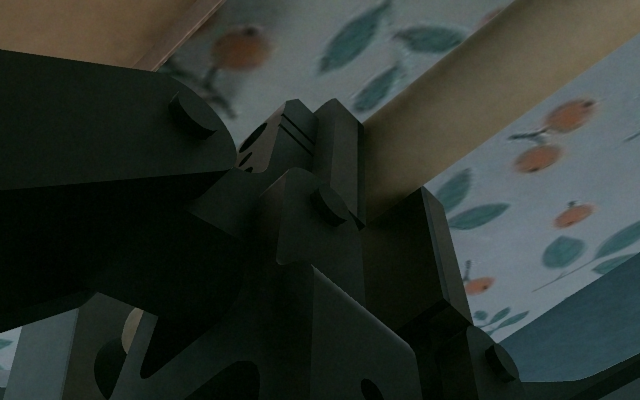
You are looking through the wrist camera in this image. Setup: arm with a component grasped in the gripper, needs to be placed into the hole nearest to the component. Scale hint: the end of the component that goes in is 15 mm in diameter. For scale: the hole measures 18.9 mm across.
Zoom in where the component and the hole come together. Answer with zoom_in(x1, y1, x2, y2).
zoom_in(30, 230, 200, 400)
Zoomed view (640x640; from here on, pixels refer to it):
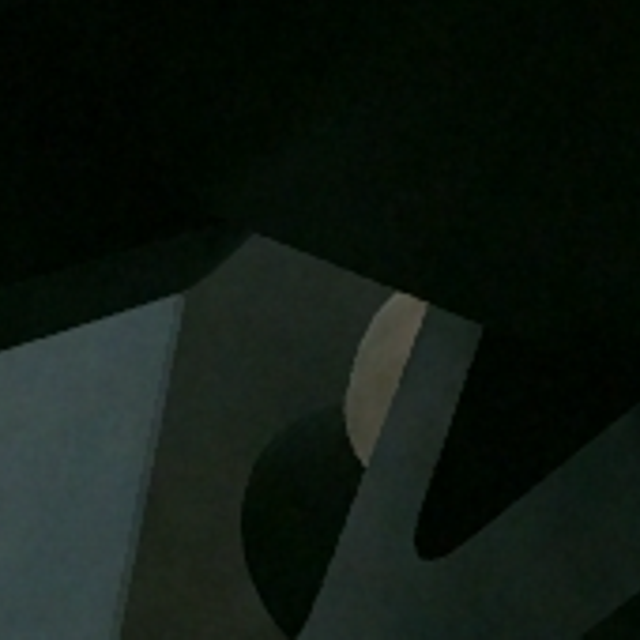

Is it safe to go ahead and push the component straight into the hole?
Not yet. Move the component 4 mm down in the image and 3 mm towards the camera. Then push it straight in.
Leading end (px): x=417, y=426
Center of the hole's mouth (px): x=381, y=544
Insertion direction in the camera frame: [-0.69, 0.55, 0.47]

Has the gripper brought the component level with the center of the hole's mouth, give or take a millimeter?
No
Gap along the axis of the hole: 5 mm
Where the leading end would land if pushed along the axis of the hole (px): x=371, y=462
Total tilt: 1°
